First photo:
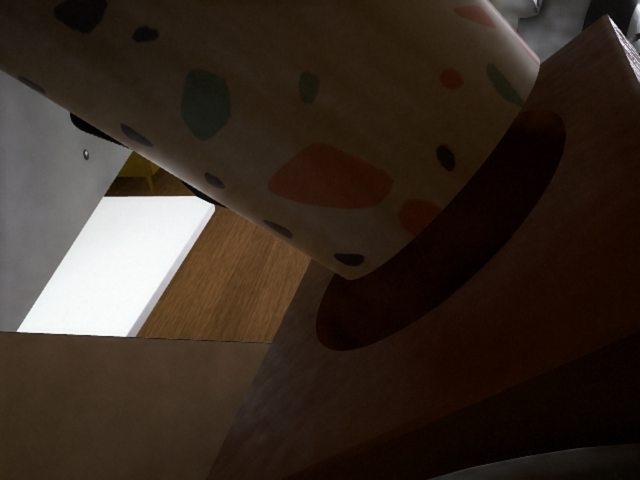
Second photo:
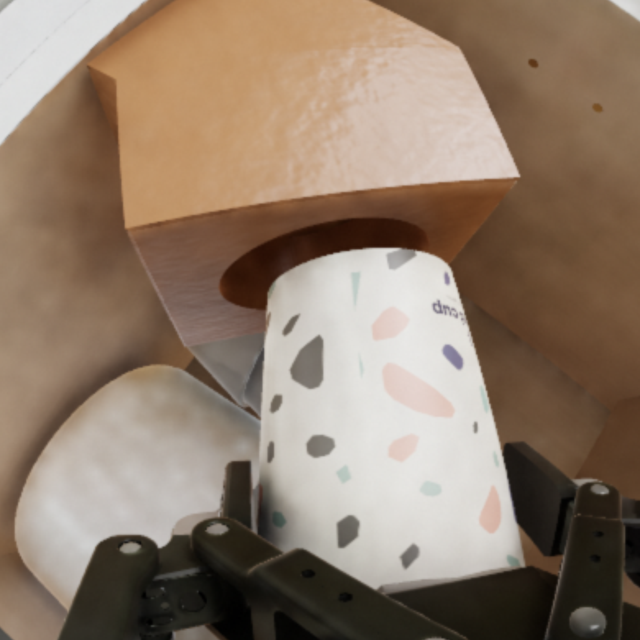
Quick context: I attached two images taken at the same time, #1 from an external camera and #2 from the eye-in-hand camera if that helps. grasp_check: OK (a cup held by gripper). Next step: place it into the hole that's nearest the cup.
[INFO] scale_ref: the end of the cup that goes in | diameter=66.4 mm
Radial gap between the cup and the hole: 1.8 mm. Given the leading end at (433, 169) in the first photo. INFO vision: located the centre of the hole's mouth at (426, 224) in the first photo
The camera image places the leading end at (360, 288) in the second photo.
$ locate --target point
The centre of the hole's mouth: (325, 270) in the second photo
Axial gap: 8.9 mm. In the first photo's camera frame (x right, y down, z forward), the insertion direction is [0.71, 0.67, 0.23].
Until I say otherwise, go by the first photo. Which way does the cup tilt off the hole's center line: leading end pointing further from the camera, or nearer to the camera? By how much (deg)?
Nearer, 5°

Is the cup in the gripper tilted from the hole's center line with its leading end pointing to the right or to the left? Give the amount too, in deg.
Right, 6°

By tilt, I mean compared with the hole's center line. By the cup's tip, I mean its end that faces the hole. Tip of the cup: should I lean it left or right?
Left.

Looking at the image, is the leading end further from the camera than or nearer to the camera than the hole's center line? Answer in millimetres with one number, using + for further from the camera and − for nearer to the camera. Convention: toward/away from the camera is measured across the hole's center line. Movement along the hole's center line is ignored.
-2.2

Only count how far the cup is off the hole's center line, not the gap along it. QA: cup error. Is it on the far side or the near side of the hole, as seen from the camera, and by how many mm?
Near side, 2.2 mm
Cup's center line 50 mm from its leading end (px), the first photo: (245, 15)
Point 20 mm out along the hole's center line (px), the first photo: (364, 162)
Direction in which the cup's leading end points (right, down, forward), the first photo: [0.78, 0.61, 0.13]
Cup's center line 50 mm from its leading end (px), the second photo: (377, 444)
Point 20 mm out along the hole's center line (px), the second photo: (339, 328)
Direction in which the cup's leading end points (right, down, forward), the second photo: [-0.08, -0.97, 0.23]
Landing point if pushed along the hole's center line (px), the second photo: (353, 264)
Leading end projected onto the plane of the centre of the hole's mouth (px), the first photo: (460, 197)

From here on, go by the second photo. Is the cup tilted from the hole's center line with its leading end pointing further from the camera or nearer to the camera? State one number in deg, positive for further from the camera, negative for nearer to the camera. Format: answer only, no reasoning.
3

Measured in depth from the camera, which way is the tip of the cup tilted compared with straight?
Away from the camera

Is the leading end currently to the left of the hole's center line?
No

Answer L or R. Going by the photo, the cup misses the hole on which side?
R
